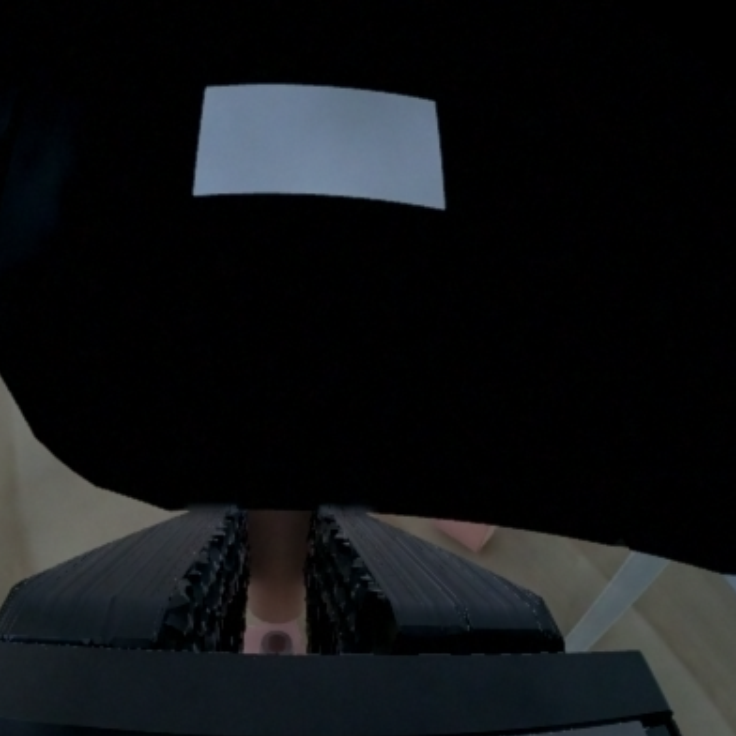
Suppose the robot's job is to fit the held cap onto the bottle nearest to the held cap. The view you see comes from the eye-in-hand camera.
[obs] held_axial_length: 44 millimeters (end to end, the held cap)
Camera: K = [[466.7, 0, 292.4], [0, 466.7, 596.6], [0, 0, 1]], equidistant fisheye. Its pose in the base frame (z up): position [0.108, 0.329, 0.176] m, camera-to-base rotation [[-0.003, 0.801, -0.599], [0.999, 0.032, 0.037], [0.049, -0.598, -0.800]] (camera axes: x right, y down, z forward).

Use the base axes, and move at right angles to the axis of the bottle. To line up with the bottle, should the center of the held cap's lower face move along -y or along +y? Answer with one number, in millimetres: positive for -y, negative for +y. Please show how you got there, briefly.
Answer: Move right ≈ 0.5 mm, along [0.01, 1.00, 0.00]
Move farther from the camera ≈ -2.4 mm, along [-1.00, 0.01, 0.00]
y: 0.5 × 1.0 + -2.4 × 0.01 = 0.5 mm
So: -0.5
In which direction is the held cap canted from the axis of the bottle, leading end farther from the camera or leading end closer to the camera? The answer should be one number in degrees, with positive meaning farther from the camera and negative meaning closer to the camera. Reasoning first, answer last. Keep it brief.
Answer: If it were straight, the held cap would be seen about 37° from end-on
It's seen about 36° from end-on
Its top leans 37 - 36 = 1° closer to the camera, so its leading end points farther from the camera
So: 1
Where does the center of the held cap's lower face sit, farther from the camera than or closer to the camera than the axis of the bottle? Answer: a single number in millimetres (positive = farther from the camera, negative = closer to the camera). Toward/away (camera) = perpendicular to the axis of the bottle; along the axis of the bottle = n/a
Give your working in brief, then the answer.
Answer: Leading end at (276, 598), bottle at (276, 643)
Gap along the axis ≈ 20.6 mm
Pushed straight on, it lands at (275, 636)
Its miss has a component of 6.4 px farther from the camera
Scale that way ≈ 2.69 px/mm
Offset = 6.4 / 2.69 = 2.4 mm
So: 2.4
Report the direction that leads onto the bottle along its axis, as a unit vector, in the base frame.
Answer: [0.00, 0.00, -1.00]
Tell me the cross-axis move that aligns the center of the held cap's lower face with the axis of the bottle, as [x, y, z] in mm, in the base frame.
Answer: [2.4, 0.4, 0.0]
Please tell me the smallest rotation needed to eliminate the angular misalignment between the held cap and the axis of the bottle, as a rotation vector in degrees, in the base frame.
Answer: [-1, -1, 0]
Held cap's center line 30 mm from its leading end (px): (278, 523)
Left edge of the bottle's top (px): (260, 642)
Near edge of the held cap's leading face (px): (275, 624)
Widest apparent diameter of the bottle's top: 32 px
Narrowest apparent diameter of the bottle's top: 27 px
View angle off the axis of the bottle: 31°
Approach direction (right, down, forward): [-0.05, 0.60, 0.80]
